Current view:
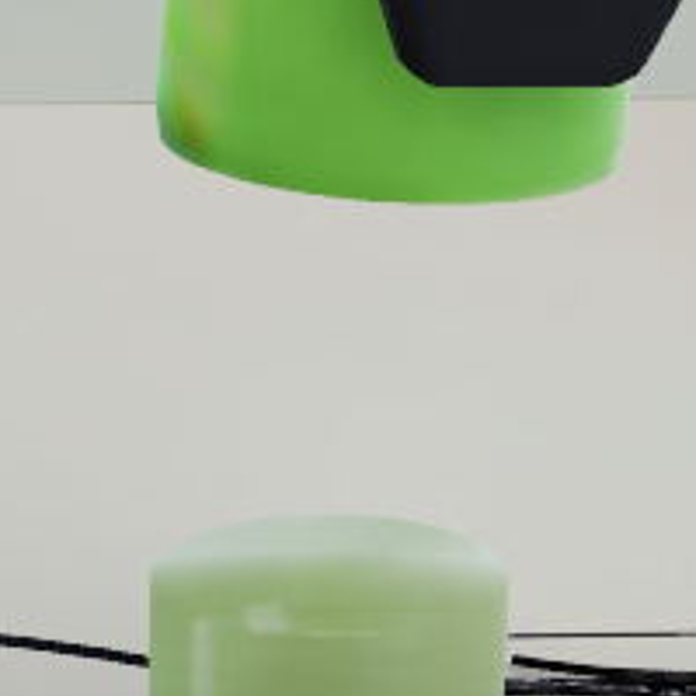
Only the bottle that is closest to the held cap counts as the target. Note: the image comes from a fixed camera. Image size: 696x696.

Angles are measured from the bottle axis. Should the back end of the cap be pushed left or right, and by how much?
Left, 3°
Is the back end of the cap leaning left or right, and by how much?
Right, 3°
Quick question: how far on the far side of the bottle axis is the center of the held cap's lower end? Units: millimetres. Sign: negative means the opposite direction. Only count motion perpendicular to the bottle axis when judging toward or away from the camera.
1
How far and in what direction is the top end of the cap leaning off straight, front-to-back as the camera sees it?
2° away from the camera
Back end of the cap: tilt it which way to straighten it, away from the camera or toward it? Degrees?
Toward the camera, 2°
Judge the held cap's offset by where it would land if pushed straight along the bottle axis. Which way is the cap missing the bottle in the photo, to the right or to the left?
It's missing it to the right.
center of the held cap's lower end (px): (387, 144)
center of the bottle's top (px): (329, 574)
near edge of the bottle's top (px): (326, 642)
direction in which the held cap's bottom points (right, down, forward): [-0.04, 0.91, 0.41]
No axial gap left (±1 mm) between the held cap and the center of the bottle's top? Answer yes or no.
no
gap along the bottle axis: 29 mm
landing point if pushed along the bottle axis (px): (377, 570)
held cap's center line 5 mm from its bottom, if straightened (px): (388, 68)
